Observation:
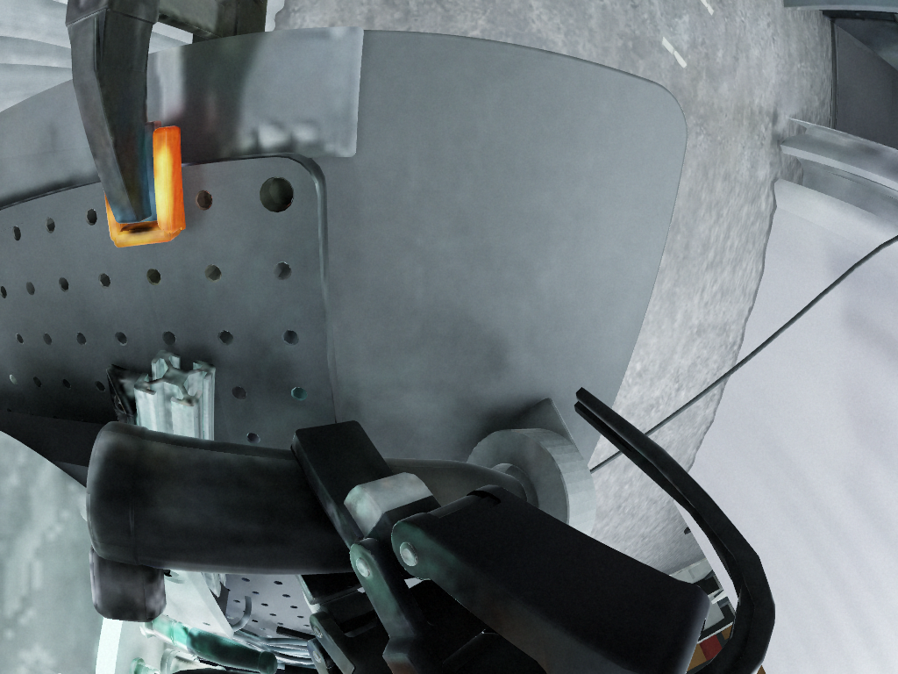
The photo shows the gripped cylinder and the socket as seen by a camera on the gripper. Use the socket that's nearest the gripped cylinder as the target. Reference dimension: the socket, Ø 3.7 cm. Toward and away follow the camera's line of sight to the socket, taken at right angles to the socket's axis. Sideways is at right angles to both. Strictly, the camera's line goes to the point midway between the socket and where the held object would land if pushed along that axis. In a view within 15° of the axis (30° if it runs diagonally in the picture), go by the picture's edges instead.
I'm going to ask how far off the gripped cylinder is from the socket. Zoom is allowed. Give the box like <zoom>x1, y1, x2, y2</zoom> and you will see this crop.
<zoom>180, 220, 610, 650</zoom>
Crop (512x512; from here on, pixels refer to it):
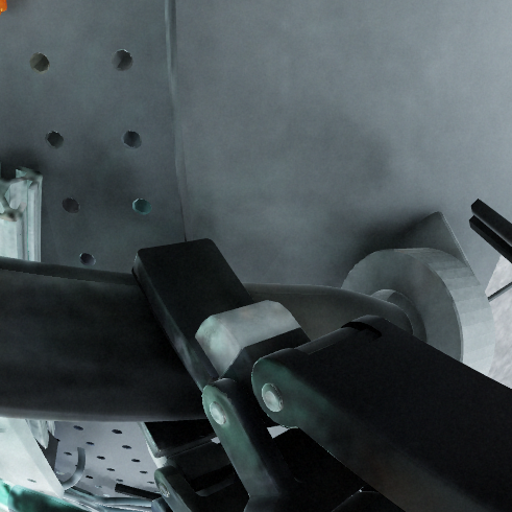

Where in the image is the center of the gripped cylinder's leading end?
[391, 337]

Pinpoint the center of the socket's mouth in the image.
[388, 338]

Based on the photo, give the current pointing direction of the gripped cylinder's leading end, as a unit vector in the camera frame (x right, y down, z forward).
[0.81, 0.19, 0.55]

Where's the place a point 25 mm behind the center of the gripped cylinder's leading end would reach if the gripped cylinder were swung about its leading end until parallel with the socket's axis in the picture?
[336, 347]

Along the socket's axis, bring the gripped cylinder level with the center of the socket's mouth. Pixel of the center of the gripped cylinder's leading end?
[393, 336]

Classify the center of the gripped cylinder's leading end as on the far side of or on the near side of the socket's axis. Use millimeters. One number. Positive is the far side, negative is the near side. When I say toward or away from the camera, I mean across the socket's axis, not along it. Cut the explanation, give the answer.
-2.6

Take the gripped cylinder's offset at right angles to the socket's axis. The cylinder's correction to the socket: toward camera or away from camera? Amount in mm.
Away from camera, 2.6 mm.
